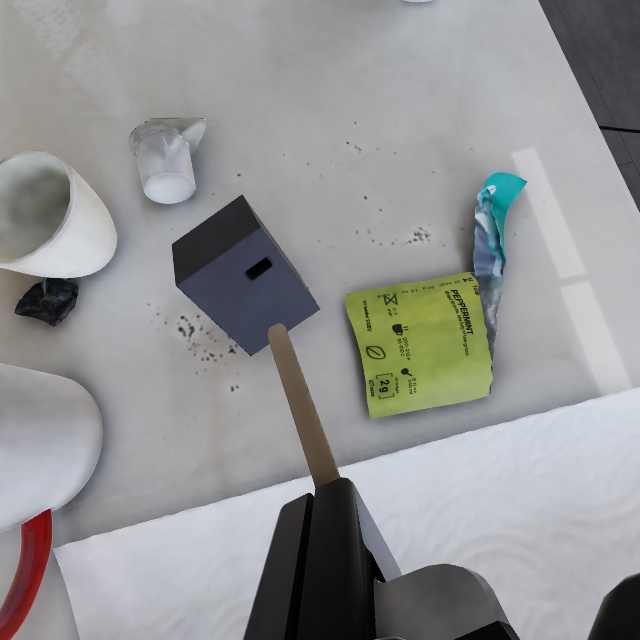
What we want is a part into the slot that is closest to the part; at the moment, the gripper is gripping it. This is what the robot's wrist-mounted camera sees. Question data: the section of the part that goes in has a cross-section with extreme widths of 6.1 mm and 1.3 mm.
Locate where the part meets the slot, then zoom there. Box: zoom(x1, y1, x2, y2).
zoom(180, 240, 380, 440)
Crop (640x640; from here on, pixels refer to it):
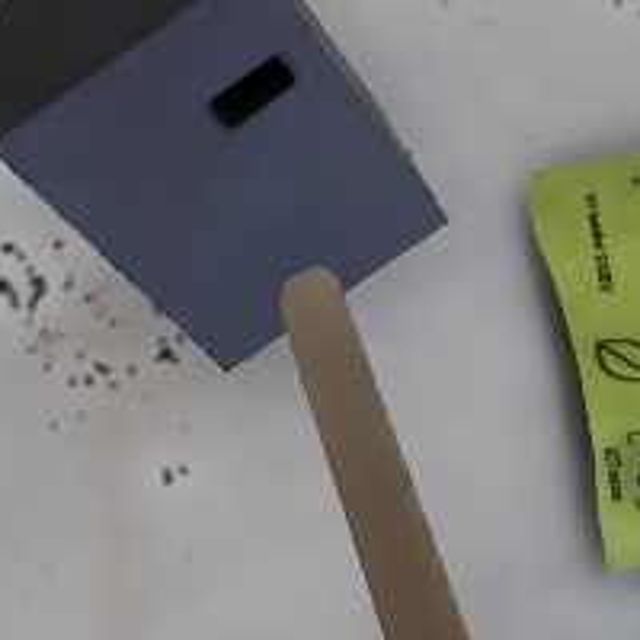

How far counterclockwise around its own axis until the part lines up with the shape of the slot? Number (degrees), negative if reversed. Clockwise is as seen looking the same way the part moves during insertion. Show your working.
Across its leading end, its midline runs from [277, 290] to [327, 261]
Matched to the slot, that would run from [277, 290] to [327, 261]
So it's rolled about 0°
Answer: 0

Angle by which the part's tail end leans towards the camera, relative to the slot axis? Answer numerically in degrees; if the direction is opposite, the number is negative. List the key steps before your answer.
If it were straight, the part would be seen about 39° from end-on
It's seen about 50° from end-on
Its tail end leans 50 - 39 = 11° farther from the camera, so its leading end points closer to the camera
Answer: -11

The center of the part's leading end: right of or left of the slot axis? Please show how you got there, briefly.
Leading end at [302, 276], slot at [253, 93]
Gap along the axis ≈ 32.7 mm
Pushed straight in, it lands at [228, 100]
Its miss has a component of 25.6 px left
Scale that way ≈ 9.23 px/mm
Offset = 25.6 / 9.23 = 2.8 mm
Answer: Left

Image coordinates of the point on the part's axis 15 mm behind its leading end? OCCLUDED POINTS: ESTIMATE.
[347, 410]

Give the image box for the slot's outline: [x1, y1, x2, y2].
[211, 56, 293, 127]

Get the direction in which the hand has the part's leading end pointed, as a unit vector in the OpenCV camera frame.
[-0.32, -0.71, 0.62]

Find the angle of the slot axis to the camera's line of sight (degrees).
31

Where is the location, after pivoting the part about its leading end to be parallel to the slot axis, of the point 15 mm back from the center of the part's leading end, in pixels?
[349, 386]
